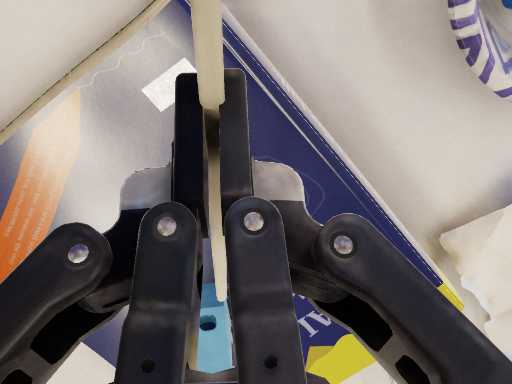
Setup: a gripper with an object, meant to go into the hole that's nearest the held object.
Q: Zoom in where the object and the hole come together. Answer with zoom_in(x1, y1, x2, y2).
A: zoom_in(170, 250, 270, 350)
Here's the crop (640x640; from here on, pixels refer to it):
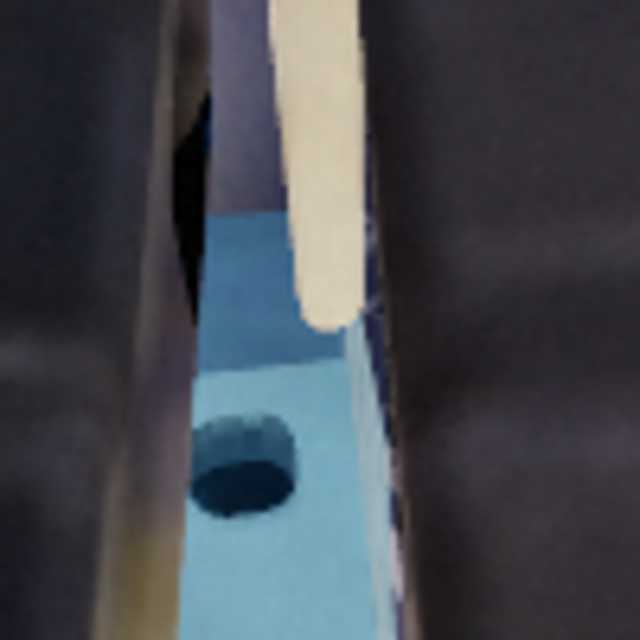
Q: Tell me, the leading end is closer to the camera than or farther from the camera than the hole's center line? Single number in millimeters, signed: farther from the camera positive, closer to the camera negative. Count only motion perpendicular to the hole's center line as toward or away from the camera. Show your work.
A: Leading end at [331, 309], hole at [240, 464]
Gap along the axis ≈ 31.5 mm
Pushed straight in, it lands at [330, 438]
Its miss has a component of 22.1 px farther from the camera
Scale that way ≈ 12.96 px/mm
Offset = 22.1 / 12.96 = 1.7 mm
=> 1.7
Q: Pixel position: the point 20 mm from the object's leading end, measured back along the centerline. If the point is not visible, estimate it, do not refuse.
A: [325, 205]
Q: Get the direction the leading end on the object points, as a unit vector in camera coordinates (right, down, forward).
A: [-0.03, 0.49, 0.87]
